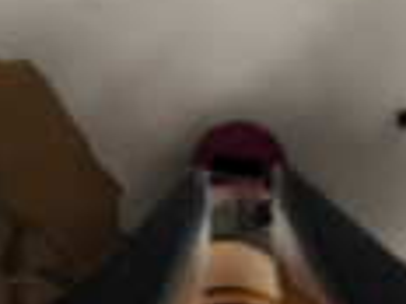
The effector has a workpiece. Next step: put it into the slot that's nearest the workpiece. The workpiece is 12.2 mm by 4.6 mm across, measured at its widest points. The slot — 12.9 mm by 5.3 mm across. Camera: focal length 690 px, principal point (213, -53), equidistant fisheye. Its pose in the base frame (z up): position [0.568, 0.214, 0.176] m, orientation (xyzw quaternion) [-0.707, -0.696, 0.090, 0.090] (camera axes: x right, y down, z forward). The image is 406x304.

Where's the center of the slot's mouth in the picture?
(239, 169)
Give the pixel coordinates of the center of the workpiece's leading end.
(233, 192)
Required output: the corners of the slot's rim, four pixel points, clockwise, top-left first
(213, 154), (268, 161), (265, 183), (209, 176)
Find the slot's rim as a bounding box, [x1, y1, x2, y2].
[209, 154, 268, 183]
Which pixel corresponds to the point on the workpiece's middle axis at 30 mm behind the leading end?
(239, 211)
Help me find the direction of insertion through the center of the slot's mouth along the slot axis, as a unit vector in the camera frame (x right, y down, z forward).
[0.00, 0.25, 0.97]
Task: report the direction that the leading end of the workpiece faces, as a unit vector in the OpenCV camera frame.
[-0.01, 0.24, 0.97]
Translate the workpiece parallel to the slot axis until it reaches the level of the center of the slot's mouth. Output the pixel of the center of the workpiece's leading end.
(233, 192)
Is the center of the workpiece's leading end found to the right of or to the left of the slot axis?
left
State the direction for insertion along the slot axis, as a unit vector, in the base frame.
[0.00, 0.00, -1.00]
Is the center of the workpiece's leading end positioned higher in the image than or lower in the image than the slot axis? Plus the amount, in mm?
lower, 5.4 mm
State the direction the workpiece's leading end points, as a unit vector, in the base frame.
[-0.02, -0.01, -1.00]
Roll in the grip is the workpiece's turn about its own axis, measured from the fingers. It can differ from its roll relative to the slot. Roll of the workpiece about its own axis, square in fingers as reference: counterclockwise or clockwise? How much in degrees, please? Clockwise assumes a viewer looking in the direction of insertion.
counterclockwise, 9.2°
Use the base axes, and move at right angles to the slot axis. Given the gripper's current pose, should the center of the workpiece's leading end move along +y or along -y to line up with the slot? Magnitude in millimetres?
+y, 1.5 mm
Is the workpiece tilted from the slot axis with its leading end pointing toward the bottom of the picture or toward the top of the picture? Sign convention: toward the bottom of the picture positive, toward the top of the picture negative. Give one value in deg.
-1.1
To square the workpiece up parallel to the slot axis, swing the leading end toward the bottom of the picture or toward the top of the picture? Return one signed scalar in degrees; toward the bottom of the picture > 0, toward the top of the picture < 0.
1.1
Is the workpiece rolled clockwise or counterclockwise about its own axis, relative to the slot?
counterclockwise
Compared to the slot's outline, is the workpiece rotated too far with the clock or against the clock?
against
